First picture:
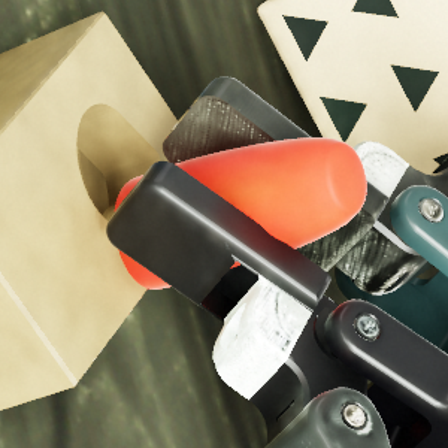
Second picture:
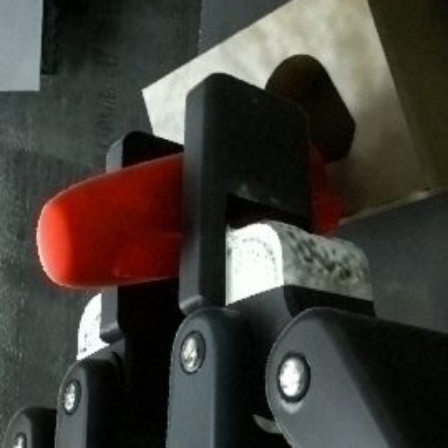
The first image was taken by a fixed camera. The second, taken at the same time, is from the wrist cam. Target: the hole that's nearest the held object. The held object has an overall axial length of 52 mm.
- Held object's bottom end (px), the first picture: (152, 234)
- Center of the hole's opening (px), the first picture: (118, 165)
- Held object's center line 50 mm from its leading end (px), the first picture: (350, 177)
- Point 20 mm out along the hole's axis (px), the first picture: (198, 135)
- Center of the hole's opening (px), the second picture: (302, 118)
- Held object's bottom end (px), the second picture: (302, 193)
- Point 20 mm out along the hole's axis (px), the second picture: (228, 123)
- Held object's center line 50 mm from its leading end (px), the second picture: (62, 245)
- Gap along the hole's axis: 0.11 cm
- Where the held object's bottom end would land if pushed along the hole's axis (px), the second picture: (305, 192)
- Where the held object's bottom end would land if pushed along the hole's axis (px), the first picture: (148, 235)
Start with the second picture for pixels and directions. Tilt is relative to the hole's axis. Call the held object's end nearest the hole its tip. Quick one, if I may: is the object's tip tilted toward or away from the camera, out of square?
Toward
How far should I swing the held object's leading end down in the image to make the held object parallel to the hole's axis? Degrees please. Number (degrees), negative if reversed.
2
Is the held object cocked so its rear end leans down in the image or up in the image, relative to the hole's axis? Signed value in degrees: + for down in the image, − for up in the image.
2
